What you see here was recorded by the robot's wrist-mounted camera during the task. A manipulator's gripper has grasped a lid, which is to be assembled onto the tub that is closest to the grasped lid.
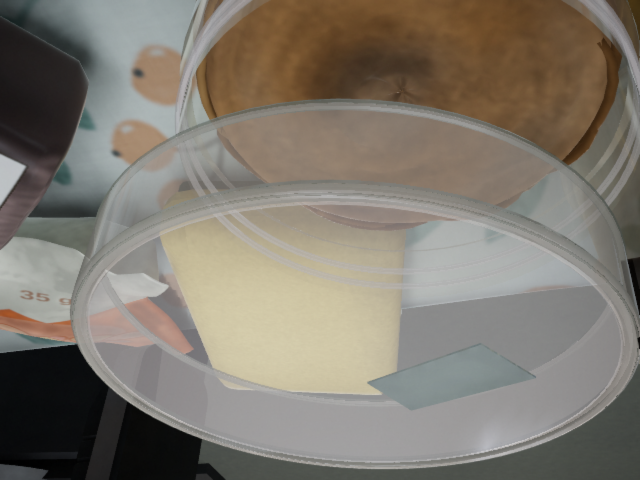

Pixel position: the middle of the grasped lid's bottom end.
(352, 291)
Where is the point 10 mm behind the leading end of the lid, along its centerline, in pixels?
(349, 345)
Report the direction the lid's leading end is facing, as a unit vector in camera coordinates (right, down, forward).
[0.07, -0.80, 0.60]
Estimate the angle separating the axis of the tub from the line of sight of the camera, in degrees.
45°
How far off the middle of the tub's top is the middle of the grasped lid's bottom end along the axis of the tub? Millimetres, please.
24.2 mm
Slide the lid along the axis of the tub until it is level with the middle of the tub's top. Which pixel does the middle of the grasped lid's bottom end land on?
(357, 183)
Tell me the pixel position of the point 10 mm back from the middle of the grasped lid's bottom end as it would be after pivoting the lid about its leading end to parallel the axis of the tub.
(350, 344)
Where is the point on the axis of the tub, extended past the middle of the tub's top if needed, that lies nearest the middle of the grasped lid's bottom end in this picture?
(403, 268)
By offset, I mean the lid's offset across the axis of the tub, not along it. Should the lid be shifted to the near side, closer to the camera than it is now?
Yes
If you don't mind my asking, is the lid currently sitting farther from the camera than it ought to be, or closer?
farther
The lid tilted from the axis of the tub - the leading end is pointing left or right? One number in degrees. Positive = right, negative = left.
0
